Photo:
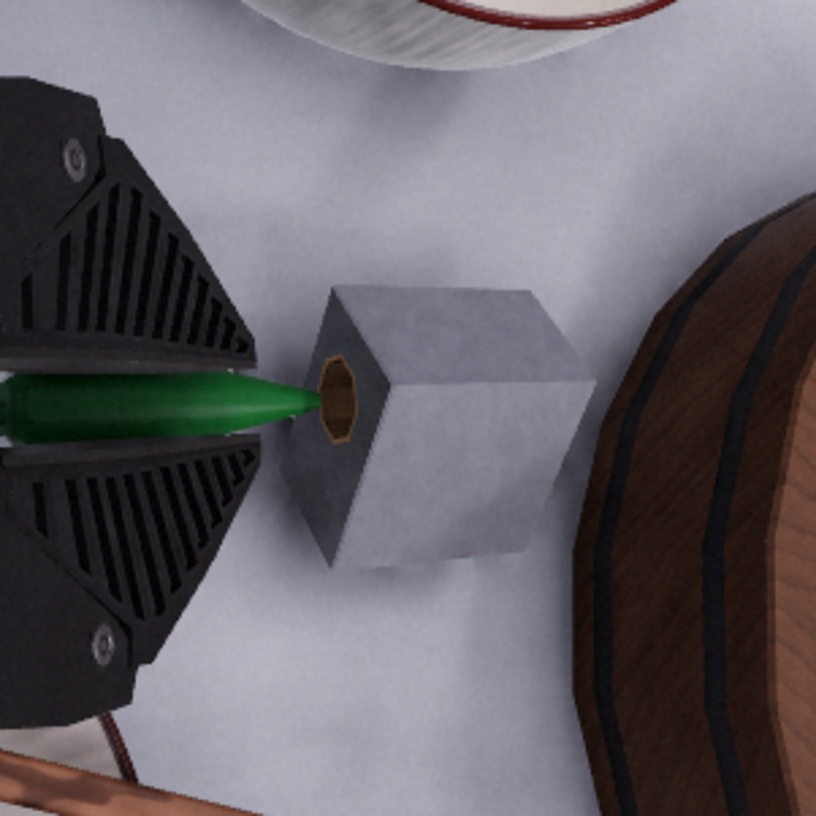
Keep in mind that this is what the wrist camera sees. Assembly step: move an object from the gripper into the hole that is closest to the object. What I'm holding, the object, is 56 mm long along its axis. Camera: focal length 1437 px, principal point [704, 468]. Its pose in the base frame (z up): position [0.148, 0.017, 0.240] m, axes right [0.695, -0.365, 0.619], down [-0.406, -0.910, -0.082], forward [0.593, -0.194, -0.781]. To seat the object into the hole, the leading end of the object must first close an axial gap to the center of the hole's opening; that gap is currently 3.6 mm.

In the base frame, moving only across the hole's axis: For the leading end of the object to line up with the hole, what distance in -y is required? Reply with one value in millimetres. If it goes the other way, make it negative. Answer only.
0
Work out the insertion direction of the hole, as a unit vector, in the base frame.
[0.93, -0.36, 0.00]
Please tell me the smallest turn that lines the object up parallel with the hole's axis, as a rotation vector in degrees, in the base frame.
[-3, -8, -1]
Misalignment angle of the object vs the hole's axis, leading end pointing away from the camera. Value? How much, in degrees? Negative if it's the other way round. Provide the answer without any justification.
8
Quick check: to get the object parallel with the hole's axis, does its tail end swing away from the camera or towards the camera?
away
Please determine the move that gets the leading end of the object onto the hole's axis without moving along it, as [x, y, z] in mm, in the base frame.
[0.0, 0.1, -0.6]
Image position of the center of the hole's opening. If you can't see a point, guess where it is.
[337, 399]
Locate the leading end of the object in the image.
[317, 400]
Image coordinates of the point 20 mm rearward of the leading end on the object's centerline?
[198, 403]
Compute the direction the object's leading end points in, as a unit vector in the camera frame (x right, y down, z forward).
[0.68, -0.06, 0.73]
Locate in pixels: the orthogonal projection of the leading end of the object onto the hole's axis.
[315, 400]
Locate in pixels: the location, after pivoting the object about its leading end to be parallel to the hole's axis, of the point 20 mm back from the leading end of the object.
[190, 403]
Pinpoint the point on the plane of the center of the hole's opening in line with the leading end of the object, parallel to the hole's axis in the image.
[338, 399]
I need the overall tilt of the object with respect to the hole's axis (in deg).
8
